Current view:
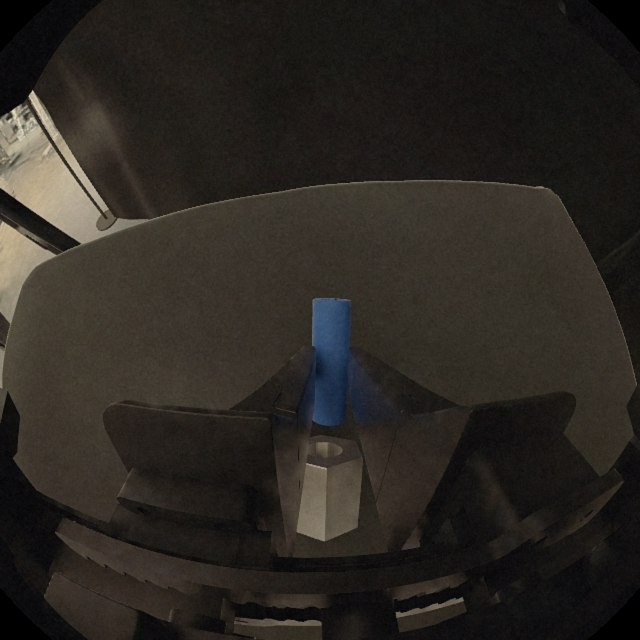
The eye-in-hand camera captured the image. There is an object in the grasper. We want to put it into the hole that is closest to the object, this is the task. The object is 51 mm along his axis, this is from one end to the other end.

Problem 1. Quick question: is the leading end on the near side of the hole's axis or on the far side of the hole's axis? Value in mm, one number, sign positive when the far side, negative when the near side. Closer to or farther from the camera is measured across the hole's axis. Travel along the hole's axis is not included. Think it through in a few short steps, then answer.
Leading end at (329, 419), hole at (323, 449)
Gap along the axis ≈ 14.8 mm
Pushed straight in, it lands at (328, 451)
Its miss has a component of 1.6 px to the near side
Scale that way ≈ 0.93 px/mm
Offset = 1.6 / 0.93 = 1.7 mm
Answer: -1.7
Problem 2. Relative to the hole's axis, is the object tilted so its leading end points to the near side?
no
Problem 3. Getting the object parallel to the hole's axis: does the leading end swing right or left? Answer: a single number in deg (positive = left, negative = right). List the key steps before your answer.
Leading end at (329, 419)
50 mm back along its center line: (332, 300)
If it were straight, that would be at (331, 300)
The difference has a component of 0.8 px right
At about 2.54 px/mm, that's 0.8 / 2.54 = 0.3 mm
Its back end leans asin(0.3 / 50) = 0° that way
Answer: 0
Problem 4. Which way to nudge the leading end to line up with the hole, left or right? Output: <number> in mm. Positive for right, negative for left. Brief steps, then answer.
Leading end at (329, 419), hole at (323, 449)
Gap along the axis ≈ 14.8 mm
Pushed straight in, it lands at (328, 451)
Its miss has a component of 4.4 px right
Scale that way ≈ 2.29 px/mm
Offset = 4.4 / 2.29 = 1.9 mm
Answer: -1.9
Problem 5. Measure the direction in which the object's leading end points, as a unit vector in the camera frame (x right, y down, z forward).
[-0.02, 0.99, 0.15]
